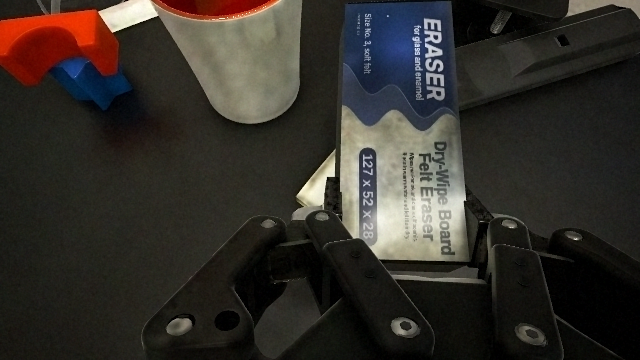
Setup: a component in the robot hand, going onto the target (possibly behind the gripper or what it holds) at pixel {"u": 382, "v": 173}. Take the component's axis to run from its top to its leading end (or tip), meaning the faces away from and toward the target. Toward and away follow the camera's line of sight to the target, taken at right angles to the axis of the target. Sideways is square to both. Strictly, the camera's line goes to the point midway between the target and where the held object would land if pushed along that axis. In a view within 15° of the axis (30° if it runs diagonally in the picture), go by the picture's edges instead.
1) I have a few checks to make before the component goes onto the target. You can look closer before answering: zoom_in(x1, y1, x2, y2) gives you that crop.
zoom_in(230, 0, 590, 360)
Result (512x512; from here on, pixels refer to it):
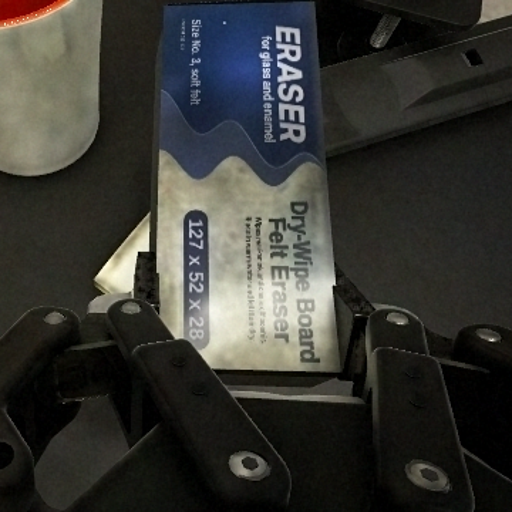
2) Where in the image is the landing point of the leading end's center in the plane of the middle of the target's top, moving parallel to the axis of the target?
(200, 270)
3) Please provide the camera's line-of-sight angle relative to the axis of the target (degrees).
26°
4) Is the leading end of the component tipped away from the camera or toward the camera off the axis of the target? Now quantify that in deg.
Away, 7°
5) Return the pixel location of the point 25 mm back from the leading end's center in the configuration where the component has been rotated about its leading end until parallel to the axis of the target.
(239, 165)
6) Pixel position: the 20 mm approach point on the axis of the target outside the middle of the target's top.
(223, 229)
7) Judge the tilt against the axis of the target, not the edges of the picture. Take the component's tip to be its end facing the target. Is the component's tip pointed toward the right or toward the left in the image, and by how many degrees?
Toward the right, 2°
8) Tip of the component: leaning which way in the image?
Right
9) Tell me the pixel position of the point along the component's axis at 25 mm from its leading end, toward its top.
(233, 172)
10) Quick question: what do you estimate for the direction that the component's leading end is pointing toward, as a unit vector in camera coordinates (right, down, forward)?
[0.07, 0.30, 0.95]
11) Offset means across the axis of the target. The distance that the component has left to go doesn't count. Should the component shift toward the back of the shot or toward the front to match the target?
Toward the back
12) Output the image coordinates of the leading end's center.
(225, 203)
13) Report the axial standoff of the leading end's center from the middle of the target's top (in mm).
66.6 mm
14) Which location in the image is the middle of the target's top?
(216, 247)
